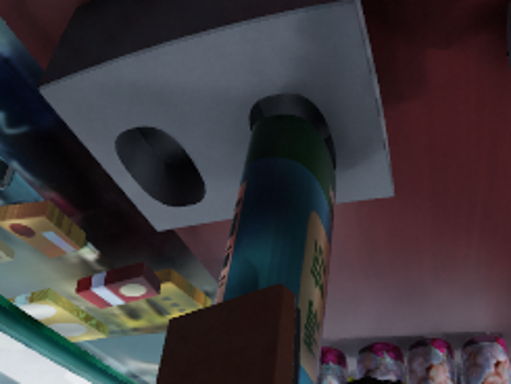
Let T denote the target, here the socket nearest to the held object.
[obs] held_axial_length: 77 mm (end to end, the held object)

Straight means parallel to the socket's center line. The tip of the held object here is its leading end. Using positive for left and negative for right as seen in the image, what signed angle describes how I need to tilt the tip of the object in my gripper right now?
6°
